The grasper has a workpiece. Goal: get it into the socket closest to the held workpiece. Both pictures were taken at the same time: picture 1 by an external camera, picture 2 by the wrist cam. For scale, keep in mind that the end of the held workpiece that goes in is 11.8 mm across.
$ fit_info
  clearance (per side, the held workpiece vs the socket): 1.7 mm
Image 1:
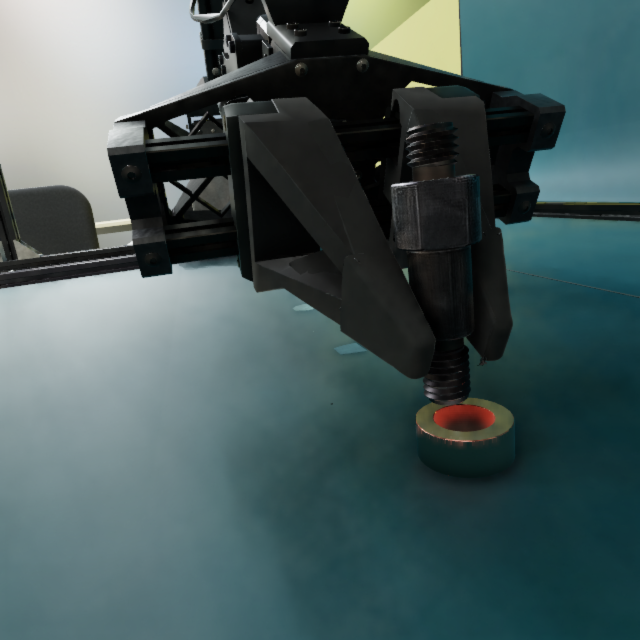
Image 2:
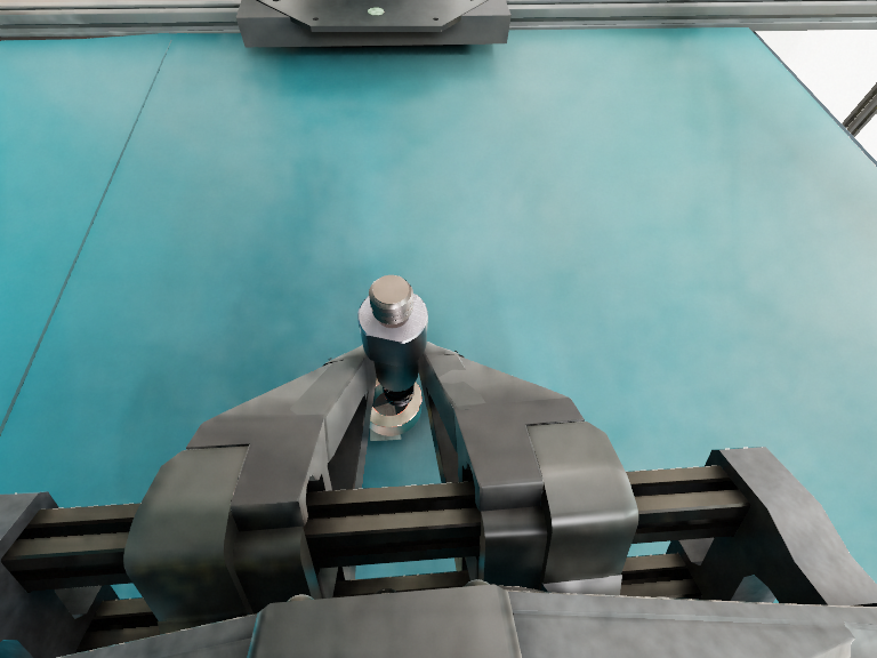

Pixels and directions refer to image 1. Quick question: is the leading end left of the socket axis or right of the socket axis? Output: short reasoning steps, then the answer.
Leading end at [446, 397], socket at [463, 417]
Gap along the axis ≈ 6.0 mm
Pushed straight in, it lands at [447, 417]
Its miss has a component of 16.2 px left
Scale that way ≈ 3.94 px/mm
Offset = 16.2 / 3.94 = 4.1 mm
Answer: left
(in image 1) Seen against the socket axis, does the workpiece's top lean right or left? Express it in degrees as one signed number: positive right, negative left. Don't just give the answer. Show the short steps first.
Leading end at [446, 397]
50 mm back along its center line: [434, 201]
If it were straight, that would be at [436, 200]
The difference has a component of 2.3 px left
At about 4.4 px/mm, that's 2.3 / 4.4 = 0.5 mm
Its top leans asin(0.5 / 50) = 1° that way, so its leading end points right
Answer: -1
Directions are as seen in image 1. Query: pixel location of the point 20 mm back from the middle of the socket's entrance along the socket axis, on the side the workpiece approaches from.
[460, 344]
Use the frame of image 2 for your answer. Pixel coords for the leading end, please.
[399, 394]
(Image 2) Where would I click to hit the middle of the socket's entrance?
[390, 397]
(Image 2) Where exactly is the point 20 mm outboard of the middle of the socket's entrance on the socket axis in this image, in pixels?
[387, 375]
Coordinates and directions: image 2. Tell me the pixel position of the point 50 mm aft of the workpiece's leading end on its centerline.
[393, 324]
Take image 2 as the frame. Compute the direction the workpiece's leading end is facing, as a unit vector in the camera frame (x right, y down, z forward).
[-0.04, 0.53, 0.84]
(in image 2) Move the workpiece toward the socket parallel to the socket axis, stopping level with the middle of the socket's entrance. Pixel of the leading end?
[400, 400]
